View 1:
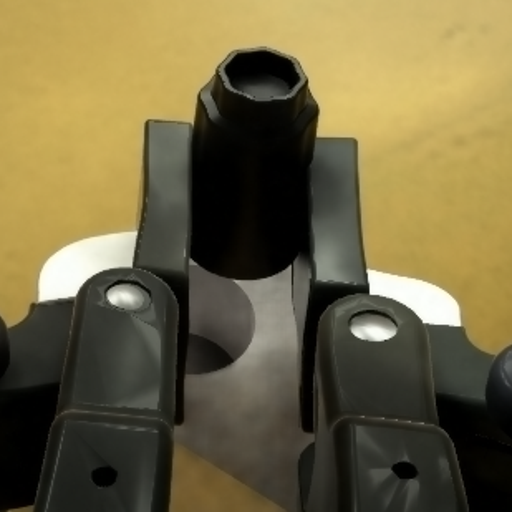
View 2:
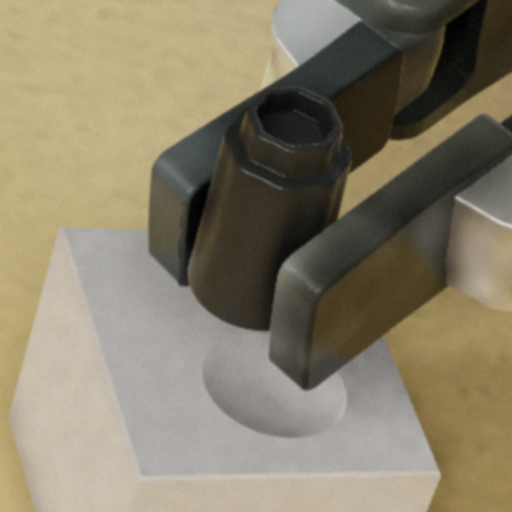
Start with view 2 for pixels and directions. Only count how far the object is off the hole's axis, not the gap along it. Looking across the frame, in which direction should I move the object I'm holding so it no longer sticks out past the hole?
To the right.
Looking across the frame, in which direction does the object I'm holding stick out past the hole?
To the left.
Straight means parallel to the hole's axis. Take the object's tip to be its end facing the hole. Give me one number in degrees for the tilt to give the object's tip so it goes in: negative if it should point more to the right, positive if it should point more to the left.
+3°
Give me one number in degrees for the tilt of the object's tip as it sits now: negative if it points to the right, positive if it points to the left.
-3°
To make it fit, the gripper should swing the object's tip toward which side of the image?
Left
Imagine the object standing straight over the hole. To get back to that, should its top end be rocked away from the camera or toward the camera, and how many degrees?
Away from the camera, 6 degrees.
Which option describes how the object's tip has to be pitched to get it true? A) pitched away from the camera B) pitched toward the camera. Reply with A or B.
B
